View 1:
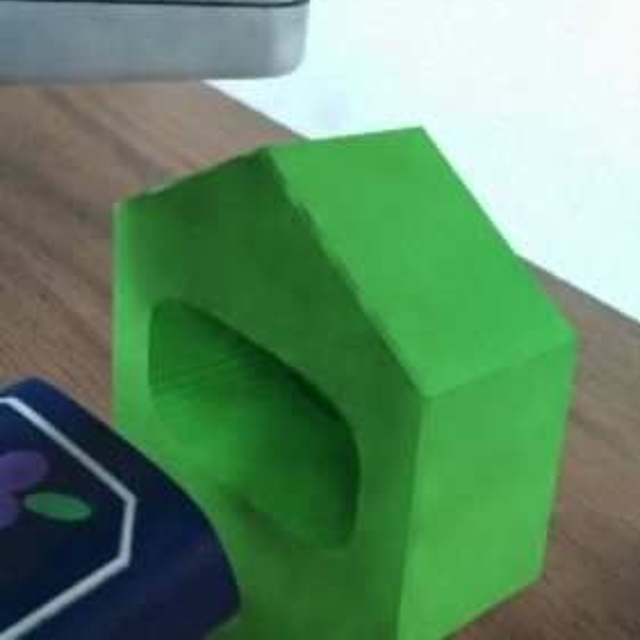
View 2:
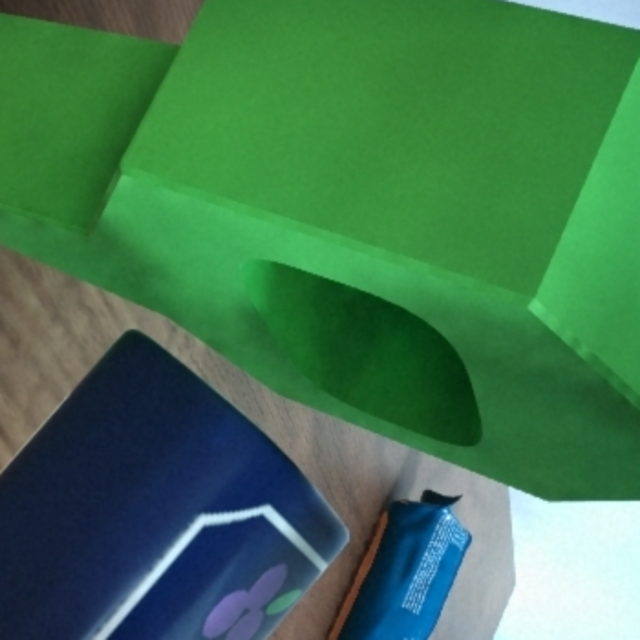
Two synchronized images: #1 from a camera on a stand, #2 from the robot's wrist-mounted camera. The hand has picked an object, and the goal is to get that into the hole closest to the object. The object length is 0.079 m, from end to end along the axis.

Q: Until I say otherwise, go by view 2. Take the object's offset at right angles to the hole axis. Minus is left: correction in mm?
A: 7.0 mm
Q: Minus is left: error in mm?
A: -7.0 mm
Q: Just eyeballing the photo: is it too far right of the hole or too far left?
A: It's too far left.
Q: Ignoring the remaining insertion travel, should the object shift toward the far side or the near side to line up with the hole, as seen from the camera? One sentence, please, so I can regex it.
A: It should shift toward the far side.
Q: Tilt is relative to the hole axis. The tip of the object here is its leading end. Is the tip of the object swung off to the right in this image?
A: Yes.
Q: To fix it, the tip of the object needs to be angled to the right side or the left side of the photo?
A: It needs to be angled to the left side.
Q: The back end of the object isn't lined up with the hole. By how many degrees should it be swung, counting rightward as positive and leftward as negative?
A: +15°
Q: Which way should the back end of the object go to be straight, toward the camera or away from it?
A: Toward the camera, by 5°.
